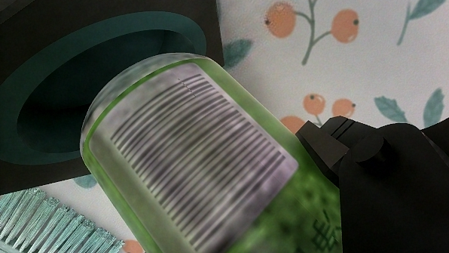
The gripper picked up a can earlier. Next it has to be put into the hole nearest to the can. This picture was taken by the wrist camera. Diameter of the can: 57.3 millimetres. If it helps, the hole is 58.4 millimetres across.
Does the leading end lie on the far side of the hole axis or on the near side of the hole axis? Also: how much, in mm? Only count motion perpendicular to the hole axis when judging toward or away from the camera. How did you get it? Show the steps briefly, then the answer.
Leading end at (155, 104), hole at (130, 97)
Gap along the axis ≈ 4.6 mm
Pushed straight in, it lands at (147, 96)
Its miss has a component of 9.0 px to the far side
Scale that way ≈ 1.21 px/mm
Offset = 9.0 / 1.21 = 7.4 mm
=> far side, 7.4 mm
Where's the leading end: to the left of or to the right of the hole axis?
right
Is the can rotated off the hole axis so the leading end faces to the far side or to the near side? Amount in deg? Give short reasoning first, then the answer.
If it were straight, the can would be seen about 69° from end-on
It's seen about 58° from end-on
Its rear end leans 69 - 58 = 11° to the near side, so its leading end points to the far side
=> far side, 11°
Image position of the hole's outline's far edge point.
(150, 117)
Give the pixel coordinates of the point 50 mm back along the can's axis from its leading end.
(242, 203)
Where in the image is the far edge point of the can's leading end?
(171, 126)
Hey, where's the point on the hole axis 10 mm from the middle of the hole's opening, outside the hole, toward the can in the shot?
(148, 118)
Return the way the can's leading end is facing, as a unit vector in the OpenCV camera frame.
[-0.69, -0.68, 0.24]
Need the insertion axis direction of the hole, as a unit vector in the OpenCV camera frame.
[-0.66, -0.75, 0.07]
